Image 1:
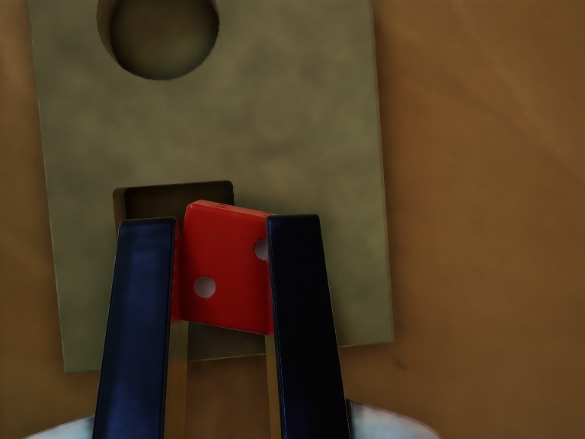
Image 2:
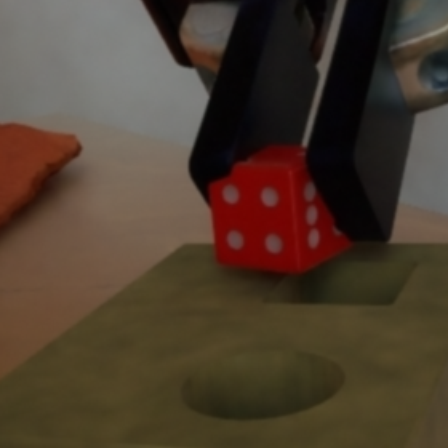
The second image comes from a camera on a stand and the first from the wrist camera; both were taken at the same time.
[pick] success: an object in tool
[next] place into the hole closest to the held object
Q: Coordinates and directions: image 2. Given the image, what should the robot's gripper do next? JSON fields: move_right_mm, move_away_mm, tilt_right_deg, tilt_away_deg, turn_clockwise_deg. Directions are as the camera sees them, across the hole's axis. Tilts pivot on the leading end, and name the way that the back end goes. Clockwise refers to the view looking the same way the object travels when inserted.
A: {"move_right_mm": 8.0, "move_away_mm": -5.4, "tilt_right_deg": -1, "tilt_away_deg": -1, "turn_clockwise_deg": -16}
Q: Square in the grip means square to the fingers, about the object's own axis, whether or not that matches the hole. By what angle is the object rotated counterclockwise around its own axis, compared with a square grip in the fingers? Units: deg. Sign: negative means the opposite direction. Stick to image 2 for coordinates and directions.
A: -12
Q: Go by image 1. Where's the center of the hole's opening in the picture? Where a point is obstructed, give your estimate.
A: [177, 243]
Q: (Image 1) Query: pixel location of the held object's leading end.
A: [236, 256]
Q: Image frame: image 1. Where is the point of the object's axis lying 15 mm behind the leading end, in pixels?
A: [234, 271]
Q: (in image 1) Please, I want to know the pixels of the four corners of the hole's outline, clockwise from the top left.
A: [111, 188], [232, 179], [241, 296], [122, 307]
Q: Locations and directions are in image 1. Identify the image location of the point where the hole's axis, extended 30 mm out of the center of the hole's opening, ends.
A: [147, 268]
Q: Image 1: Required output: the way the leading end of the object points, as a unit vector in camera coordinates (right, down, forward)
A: [-0.08, -0.06, 0.99]
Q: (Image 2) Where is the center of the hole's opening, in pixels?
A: [342, 281]
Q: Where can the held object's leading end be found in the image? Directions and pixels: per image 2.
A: [285, 255]
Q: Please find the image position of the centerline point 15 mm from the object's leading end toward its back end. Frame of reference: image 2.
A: [277, 158]
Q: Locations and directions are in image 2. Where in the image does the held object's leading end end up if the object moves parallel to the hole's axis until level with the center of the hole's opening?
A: [287, 275]
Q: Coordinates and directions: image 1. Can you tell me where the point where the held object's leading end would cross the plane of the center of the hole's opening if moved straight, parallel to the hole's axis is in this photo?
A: [236, 254]
